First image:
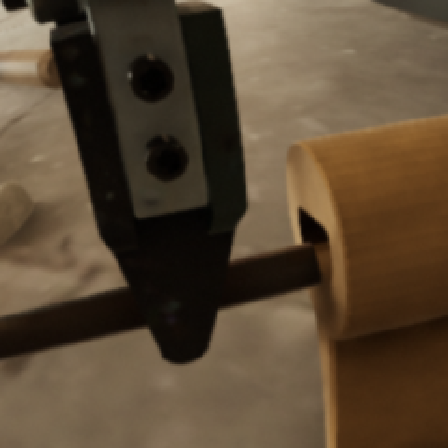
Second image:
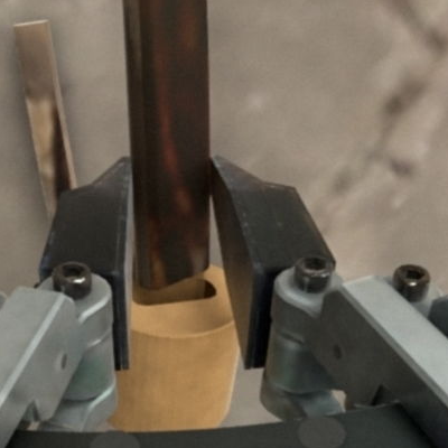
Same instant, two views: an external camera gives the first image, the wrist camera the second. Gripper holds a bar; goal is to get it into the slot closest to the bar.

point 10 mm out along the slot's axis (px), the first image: (264, 251)
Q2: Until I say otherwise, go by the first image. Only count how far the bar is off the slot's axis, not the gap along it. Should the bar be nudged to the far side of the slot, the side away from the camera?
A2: No
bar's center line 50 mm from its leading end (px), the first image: (52, 325)
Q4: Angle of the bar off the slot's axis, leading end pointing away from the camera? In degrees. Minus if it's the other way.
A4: +5
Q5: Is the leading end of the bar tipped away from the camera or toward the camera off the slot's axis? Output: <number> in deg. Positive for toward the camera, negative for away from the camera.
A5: -5
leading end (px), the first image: (303, 264)
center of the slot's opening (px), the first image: (314, 241)
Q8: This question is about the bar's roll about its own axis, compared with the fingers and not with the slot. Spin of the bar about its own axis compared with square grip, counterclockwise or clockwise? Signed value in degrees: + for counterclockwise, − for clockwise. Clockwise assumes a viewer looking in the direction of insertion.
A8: +34
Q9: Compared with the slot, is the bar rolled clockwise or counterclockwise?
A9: counterclockwise
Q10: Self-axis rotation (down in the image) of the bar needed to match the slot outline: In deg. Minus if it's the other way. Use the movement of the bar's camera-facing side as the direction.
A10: +19
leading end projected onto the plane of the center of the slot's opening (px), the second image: (172, 281)
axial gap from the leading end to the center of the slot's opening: 2.3 mm
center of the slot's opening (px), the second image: (173, 291)
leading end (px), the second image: (173, 273)
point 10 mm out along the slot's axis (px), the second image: (175, 256)
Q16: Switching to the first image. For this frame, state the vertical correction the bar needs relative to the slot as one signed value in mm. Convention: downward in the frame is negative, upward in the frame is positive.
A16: +3.8 mm
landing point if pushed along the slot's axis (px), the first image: (315, 262)
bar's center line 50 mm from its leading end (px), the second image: (168, 79)
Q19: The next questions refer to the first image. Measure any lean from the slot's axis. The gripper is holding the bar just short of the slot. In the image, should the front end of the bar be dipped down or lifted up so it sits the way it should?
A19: down
